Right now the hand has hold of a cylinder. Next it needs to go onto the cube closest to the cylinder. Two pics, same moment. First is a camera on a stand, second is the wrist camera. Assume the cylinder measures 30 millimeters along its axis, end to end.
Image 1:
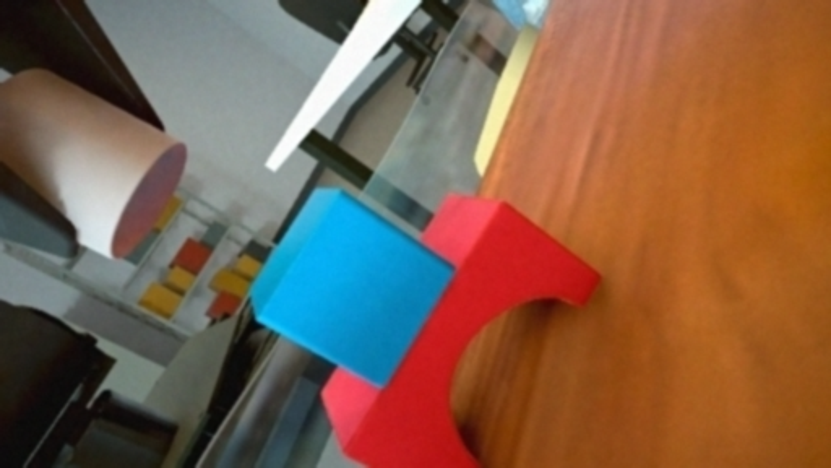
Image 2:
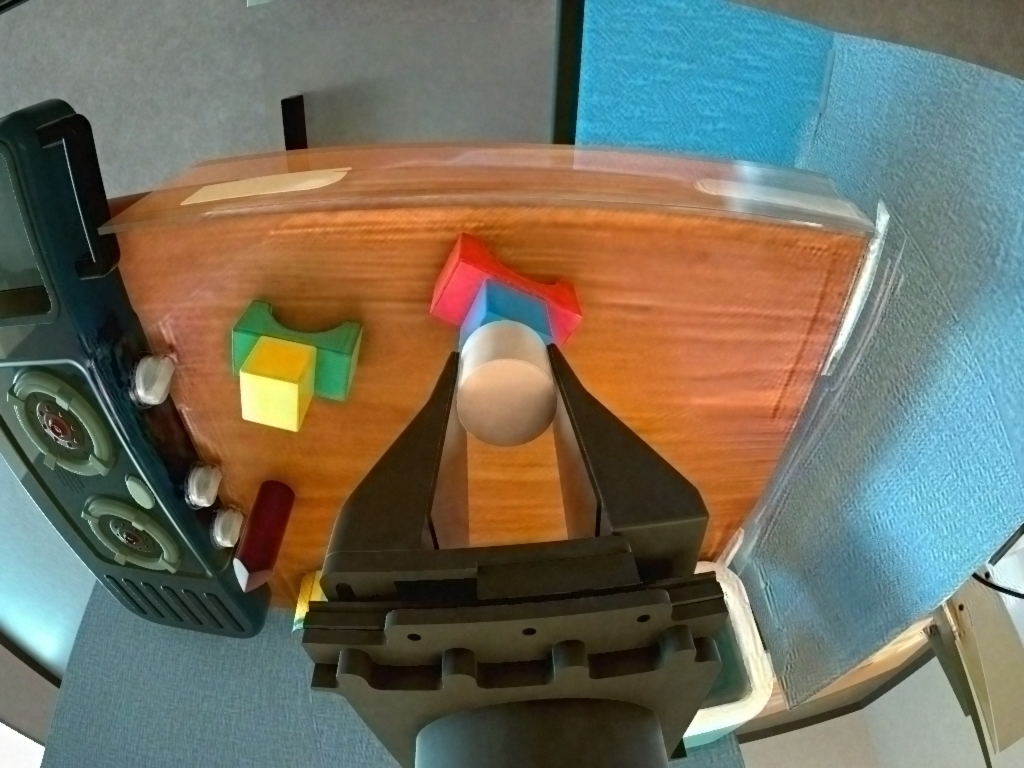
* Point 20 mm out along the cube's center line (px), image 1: [202, 191]
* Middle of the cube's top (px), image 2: [504, 353]
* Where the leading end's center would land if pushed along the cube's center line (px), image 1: [264, 266]
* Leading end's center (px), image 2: [504, 360]
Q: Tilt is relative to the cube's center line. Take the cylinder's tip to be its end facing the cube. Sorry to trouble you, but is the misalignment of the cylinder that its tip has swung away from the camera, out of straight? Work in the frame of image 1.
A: No
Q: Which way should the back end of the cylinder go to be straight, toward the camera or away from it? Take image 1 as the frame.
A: Toward the camera, by 9°.
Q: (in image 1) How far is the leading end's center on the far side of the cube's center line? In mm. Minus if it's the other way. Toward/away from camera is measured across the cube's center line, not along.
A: 14.7
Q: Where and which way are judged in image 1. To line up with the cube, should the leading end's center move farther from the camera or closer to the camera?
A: Closer
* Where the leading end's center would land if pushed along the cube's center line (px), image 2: [502, 317]
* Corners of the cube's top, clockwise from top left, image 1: [316, 186], [342, 187], [255, 321], [247, 290]
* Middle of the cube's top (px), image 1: [290, 244]
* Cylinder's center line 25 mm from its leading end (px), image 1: [36, 142]
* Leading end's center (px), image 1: [152, 201]
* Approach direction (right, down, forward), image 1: [0.78, 0.53, 0.33]
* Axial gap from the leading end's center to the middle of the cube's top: 27.5 mm
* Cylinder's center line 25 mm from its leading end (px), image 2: [506, 397]
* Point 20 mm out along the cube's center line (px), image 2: [506, 385]
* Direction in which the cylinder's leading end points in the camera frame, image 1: [0.86, 0.47, 0.19]
